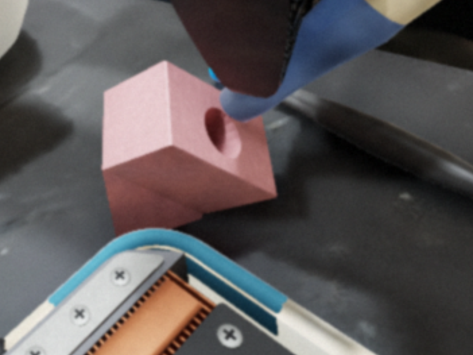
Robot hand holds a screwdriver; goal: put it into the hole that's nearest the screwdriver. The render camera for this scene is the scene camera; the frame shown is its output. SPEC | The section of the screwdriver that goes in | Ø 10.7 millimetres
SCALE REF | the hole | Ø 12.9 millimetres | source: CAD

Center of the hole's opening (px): (222,132)
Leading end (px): (229,110)
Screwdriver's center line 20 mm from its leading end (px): (288,66)
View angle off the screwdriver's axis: 58°
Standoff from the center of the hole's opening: 1.6 mm
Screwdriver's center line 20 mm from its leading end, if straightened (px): (301,82)
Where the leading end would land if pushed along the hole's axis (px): (224,112)
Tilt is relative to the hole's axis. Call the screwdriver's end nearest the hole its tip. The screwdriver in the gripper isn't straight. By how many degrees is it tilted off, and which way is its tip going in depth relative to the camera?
3°, tip away from the camera
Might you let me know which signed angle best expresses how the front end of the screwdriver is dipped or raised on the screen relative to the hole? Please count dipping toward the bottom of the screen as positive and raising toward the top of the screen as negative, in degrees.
+12°
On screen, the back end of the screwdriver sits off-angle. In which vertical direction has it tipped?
Up
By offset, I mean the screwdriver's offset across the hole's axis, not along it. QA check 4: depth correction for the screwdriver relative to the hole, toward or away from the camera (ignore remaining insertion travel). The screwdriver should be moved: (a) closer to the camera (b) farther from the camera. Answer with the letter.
a
